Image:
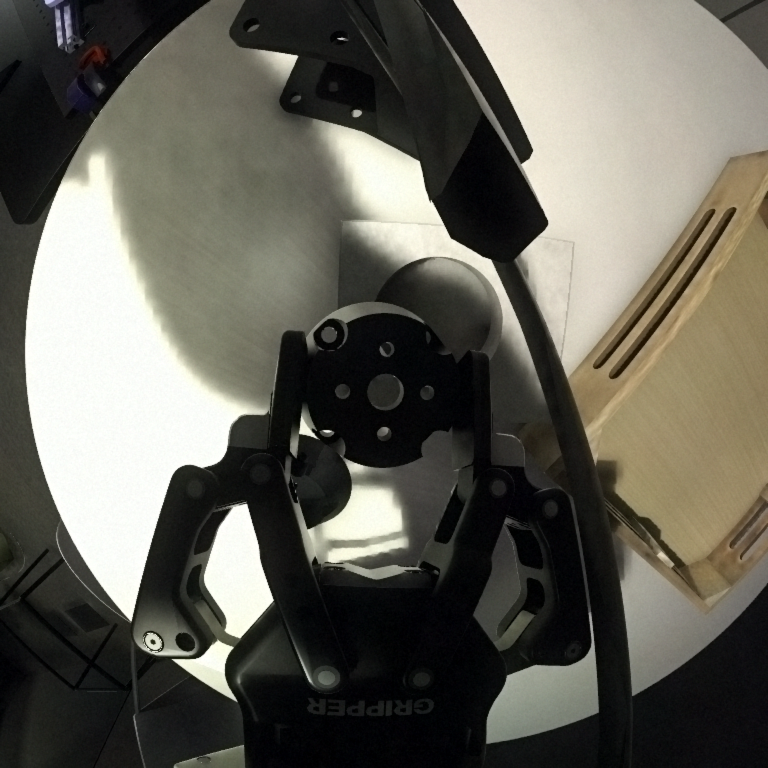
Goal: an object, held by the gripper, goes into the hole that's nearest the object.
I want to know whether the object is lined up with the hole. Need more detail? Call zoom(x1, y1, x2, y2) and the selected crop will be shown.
zoom(110, 100, 570, 560)
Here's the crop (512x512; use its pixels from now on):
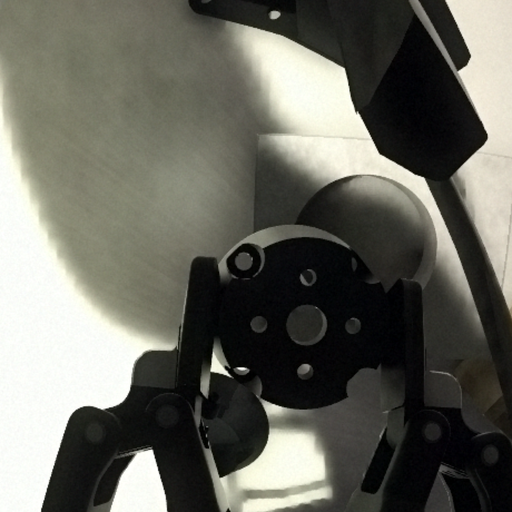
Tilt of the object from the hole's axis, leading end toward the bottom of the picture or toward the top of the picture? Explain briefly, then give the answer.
Leading end at (292, 313)
30 mm back along its center line: (303, 322)
If it were straight, that would be at (289, 343)
The difference has a component of 19.8 px toward the top of the picture
At about 3.28 px/mm, that's 19.8 / 3.28 = 6.0 mm
Its back end leans asin(6.0 / 30) = 12° that way, so its leading end points toward the bottom of the picture
Answer: Down
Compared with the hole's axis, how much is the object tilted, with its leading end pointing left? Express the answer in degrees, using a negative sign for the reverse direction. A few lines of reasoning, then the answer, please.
Leading end at (292, 313)
30 mm back along its center line: (303, 322)
If it were straight, that would be at (289, 343)
The difference has a component of 14.4 px right
At about 3.48 px/mm, that's 14.4 / 3.48 = 4.1 mm
Its back end leans asin(4.1 / 30) = 8° that way, so its leading end points left
Answer: 8
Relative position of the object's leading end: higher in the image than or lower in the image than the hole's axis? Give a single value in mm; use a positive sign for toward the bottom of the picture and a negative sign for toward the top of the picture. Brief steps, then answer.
Leading end at (292, 313), hole at (365, 248)
Gap along the axis ≈ 37.3 mm
Pushed straight in, it lands at (295, 288)
Its miss has a component of 40.3 px toward the bottom of the picture
Scale that way ≈ 2.28 px/mm
Offset = 40.3 / 2.28 = 17.7 mm
Answer: 17.7
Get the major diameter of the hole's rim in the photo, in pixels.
147
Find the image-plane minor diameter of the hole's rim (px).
144
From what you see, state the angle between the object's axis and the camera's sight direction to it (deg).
8
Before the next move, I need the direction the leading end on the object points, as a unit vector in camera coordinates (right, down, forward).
[-0.13, -0.09, 0.99]
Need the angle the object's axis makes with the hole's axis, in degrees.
14
